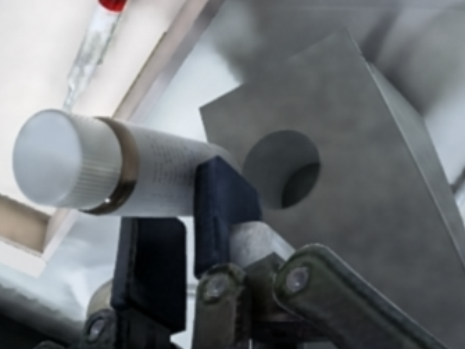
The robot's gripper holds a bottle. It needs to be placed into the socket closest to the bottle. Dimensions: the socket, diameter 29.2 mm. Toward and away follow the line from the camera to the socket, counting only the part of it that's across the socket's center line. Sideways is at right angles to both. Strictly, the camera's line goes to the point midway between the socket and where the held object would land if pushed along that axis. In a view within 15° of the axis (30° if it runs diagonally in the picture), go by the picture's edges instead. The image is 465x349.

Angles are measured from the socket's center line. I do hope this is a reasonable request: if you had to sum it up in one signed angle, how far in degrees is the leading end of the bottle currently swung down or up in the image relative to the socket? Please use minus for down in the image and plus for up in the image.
+10.3°
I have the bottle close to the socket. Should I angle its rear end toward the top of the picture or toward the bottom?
Top
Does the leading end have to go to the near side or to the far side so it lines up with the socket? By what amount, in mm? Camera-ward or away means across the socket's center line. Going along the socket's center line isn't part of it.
Near side, 9.5 mm
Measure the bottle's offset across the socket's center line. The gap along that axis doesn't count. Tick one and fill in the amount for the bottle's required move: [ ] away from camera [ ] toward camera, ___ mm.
Toward camera, 9.5 mm
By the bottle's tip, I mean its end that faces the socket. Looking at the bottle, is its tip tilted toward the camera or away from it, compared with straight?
away
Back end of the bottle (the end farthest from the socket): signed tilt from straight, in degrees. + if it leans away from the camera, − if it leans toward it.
-11.3°
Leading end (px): (209, 180)
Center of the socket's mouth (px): (279, 169)
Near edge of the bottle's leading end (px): (237, 198)
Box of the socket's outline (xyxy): [241, 129, 320, 209]
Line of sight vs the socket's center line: 29.9°
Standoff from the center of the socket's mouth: 17.0 mm
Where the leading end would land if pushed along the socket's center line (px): (233, 194)
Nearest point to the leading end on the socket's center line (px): (259, 152)
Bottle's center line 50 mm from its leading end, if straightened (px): (114, 120)
